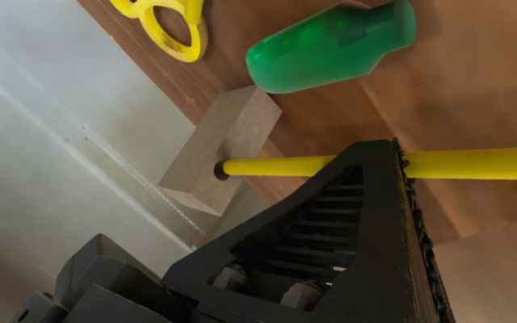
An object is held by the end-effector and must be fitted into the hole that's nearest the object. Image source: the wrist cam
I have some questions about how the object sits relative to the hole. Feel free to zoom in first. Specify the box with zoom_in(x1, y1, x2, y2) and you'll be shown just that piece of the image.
zoom_in(160, 120, 260, 220)
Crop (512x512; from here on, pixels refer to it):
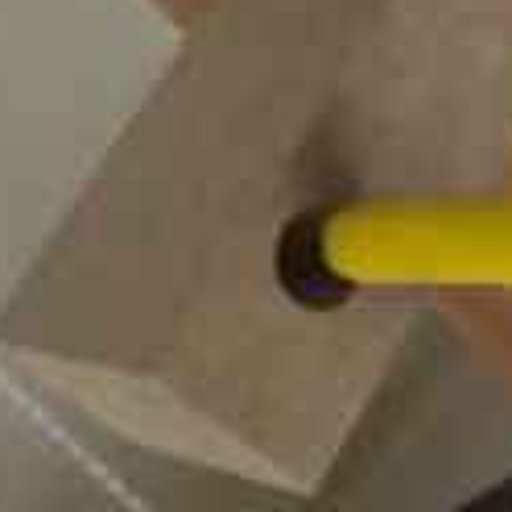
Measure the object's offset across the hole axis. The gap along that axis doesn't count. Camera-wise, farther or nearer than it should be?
Farther
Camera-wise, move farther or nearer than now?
Nearer
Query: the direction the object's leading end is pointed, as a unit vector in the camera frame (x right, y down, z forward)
[-0.66, 0.01, 0.75]
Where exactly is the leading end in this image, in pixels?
(344, 242)
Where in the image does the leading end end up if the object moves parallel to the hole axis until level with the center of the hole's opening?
(337, 242)
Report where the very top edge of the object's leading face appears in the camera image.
(346, 208)
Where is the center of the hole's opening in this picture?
(320, 258)
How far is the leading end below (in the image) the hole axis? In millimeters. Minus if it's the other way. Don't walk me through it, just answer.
-2
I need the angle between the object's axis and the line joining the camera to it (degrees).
36
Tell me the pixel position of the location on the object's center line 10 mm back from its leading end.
(403, 242)
